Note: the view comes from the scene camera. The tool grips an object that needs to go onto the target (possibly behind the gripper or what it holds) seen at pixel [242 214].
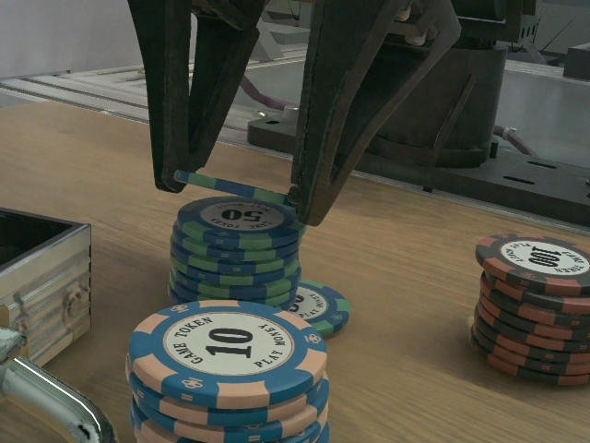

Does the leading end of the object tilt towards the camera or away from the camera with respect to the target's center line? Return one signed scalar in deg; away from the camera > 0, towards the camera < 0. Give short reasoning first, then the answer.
Leading end at (238, 195)
10 mm back along its center line: (246, 162)
If it were straight, that would be at (241, 163)
The difference has a component of 2.7 px away from the camera
At about 0.9 px/mm, that's 2.7 / 0.9 = 3.0 mm
Its top leans asin(3.0 / 10) = 17° that way, so its leading end points towards the camera
Final answer: -17
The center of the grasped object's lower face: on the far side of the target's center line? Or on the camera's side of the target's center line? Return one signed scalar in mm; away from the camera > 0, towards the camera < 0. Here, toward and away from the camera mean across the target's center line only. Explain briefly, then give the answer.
Leading end at (238, 195), target at (242, 214)
Gap along the axis ≈ 7.2 mm
Pushed straight on, it lands at (237, 218)
Its miss has a component of 3.7 px towards the camera
Scale that way ≈ 1.09 px/mm
Offset = 3.7 / 1.09 = 3.4 mm
Final answer: -3.4
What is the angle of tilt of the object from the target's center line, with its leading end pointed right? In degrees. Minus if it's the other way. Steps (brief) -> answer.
Leading end at (238, 195)
10 mm back along its center line: (246, 162)
If it were straight, that would be at (241, 163)
The difference has a component of 5.3 px right
At about 3.37 px/mm, that's 5.3 / 3.37 = 1.6 mm
Its top leans asin(1.6 / 10) = 9° that way, so its leading end points left
Final answer: -9
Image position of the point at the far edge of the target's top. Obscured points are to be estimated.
(243, 194)
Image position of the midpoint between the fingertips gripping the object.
(236, 201)
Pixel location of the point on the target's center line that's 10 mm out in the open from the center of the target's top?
(244, 183)
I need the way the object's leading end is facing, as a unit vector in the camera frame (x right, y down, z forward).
[-0.23, 0.97, 0.01]
